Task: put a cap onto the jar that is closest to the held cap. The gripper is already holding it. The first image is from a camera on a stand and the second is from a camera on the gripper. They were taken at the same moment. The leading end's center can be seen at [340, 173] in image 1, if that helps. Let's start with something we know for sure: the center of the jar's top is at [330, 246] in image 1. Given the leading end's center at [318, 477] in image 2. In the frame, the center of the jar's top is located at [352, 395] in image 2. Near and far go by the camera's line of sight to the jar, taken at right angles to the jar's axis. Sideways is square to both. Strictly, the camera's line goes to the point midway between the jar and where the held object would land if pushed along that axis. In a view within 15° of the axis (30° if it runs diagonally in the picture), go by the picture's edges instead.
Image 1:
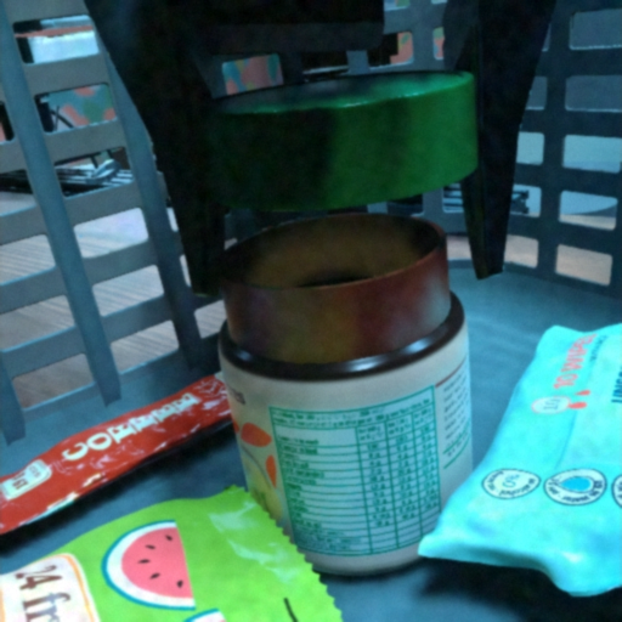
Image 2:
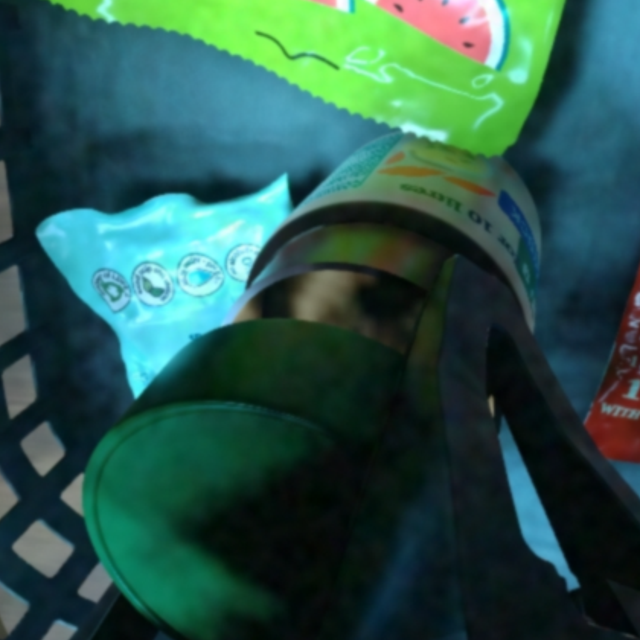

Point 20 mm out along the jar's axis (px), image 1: [320, 168]
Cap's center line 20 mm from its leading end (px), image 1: [331, 91]
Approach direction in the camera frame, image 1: [0.13, 0.91, 0.39]
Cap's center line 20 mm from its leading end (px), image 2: [274, 569]
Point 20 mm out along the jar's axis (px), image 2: [319, 465]
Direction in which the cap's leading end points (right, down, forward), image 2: [0.24, -0.46, 0.86]
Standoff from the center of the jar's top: 17.5 mm
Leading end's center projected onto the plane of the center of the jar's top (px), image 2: [347, 415]
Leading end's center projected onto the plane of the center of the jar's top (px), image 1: [347, 240]
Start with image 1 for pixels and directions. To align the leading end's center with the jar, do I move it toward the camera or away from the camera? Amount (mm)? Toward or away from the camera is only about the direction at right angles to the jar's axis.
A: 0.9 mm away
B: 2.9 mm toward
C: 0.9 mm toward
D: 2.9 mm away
B
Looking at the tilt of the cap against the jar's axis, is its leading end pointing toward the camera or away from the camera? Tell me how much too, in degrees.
0°
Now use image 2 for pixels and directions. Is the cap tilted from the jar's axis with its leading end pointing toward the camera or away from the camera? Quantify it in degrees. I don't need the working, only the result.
Toward, 1°
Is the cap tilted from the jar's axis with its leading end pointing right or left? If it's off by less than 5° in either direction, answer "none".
none
